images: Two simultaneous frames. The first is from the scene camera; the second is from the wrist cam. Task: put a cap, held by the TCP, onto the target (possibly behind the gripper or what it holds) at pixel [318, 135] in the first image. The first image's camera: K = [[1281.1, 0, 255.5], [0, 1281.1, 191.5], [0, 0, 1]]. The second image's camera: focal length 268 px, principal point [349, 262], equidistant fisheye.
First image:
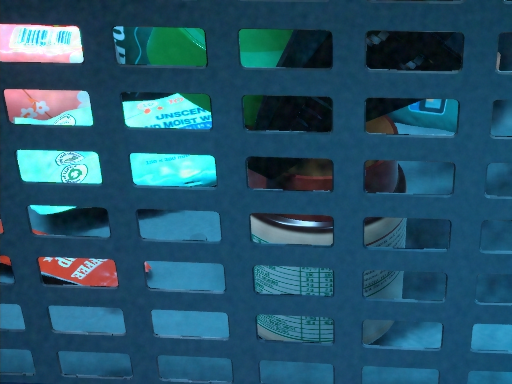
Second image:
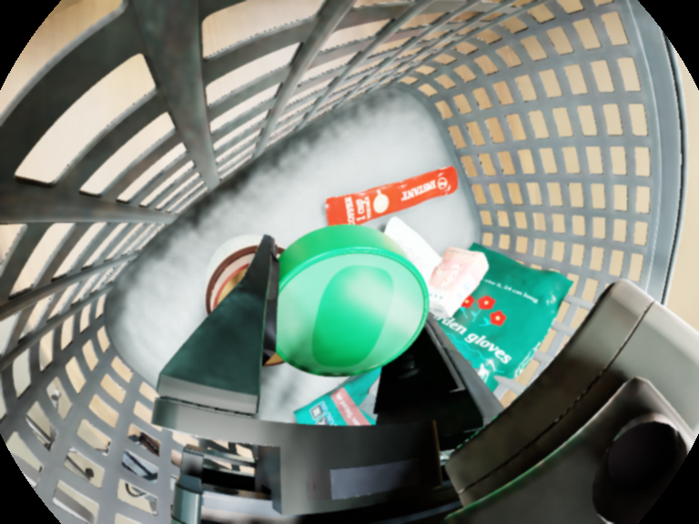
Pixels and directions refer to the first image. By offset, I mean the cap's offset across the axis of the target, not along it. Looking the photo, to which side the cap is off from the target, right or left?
Left
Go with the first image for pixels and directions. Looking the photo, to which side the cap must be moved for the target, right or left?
Right
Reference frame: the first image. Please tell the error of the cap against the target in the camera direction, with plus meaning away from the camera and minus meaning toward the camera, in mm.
+8.5 mm
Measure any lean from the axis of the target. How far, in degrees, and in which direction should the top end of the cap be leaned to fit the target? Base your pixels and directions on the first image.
23° to the left
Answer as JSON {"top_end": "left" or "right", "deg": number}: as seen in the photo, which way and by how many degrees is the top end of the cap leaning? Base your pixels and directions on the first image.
{"top_end": "right", "deg": 23}
